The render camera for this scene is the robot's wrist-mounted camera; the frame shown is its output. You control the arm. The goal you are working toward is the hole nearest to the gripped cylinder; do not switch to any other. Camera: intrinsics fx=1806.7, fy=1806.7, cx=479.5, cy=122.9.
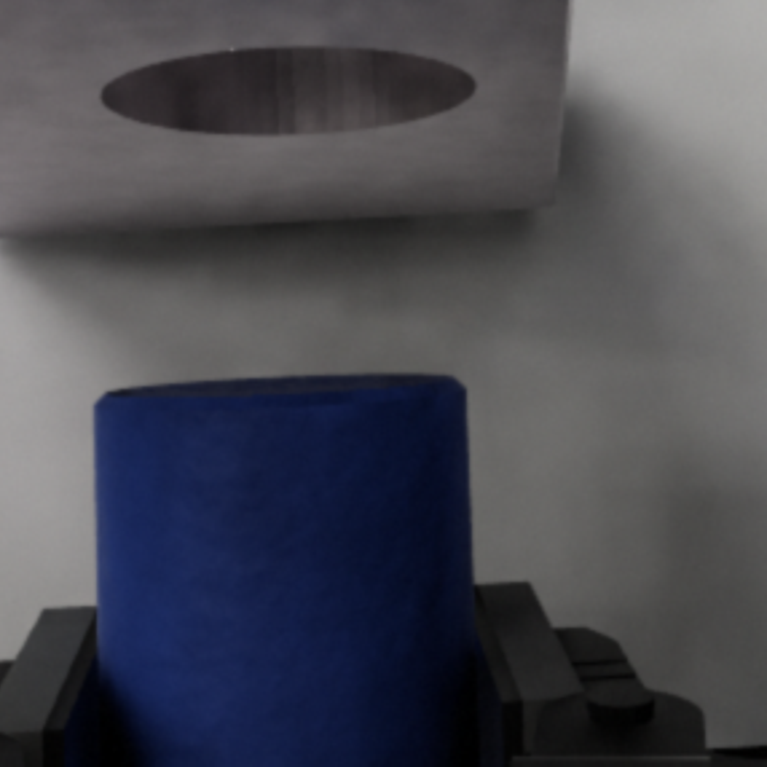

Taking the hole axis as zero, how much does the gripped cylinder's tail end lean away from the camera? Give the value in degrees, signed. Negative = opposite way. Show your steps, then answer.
If it were straight, the gripped cylinder would be seen about 85° from end-on
It's seen about 93° from end-on
Its tail end leans 93 - 85 = 8° farther from the camera, so its leading end points closer to the camera
So: 8
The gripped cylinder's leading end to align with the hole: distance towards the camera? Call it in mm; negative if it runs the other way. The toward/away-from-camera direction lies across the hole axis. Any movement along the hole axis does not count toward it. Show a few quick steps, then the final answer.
Leading end at (281, 384), hole at (290, 95)
Gap along the axis ≈ 25.7 mm
Pushed straight in, it lands at (273, 102)
Its miss has a component of 7.0 px farther from the camera
Scale that way ≈ 2.56 px/mm
Offset = 7.0 / 2.56 = 2.7 mm
So: 2.7
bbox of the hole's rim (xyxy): [100, 46, 476, 135]
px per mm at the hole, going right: 11.1
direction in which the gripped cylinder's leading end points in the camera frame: [-0.04, -1.00, 0.09]
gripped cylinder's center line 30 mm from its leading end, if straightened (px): (291, 739)
